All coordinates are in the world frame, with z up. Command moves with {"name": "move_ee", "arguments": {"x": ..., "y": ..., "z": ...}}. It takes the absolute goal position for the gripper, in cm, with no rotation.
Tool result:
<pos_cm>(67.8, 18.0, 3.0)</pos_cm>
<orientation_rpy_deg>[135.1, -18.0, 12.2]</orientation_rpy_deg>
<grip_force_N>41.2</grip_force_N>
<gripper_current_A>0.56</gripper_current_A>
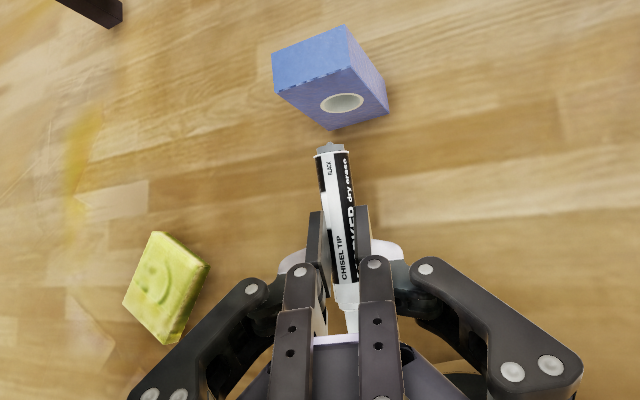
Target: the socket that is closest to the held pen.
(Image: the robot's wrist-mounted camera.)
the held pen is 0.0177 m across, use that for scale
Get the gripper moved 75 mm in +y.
{"name": "move_ee", "arguments": {"x": 67.8, "y": 25.5, "z": 3.0}}
